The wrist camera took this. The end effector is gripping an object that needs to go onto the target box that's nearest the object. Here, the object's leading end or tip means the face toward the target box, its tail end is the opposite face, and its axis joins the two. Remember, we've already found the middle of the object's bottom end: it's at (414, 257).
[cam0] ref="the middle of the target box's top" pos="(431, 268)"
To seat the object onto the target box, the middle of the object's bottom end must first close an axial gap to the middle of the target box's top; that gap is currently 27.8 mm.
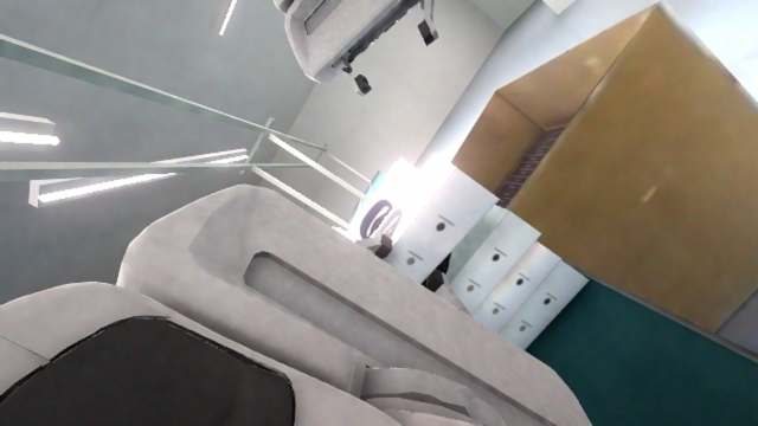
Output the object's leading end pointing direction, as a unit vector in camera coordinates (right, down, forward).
[0.83, 0.54, 0.15]

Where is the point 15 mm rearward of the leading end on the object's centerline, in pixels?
(400, 248)

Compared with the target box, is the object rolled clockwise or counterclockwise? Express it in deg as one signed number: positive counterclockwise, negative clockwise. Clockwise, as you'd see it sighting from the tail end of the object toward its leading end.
-9

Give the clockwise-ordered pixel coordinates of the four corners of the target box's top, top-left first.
(466, 193), (509, 209), (387, 361), (383, 304)

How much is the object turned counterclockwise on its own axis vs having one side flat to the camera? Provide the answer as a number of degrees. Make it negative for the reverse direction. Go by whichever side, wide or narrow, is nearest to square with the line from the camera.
-24

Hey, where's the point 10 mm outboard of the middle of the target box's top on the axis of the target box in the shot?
(422, 263)

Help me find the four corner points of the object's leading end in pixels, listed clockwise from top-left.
(463, 173), (500, 199), (359, 350), (369, 287)

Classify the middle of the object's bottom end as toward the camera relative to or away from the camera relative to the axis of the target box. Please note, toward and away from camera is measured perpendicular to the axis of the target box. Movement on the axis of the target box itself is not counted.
toward

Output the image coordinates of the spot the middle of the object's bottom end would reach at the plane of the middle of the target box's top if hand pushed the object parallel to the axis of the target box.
(439, 273)

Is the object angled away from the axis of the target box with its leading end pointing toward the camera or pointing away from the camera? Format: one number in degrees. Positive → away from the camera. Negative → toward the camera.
0
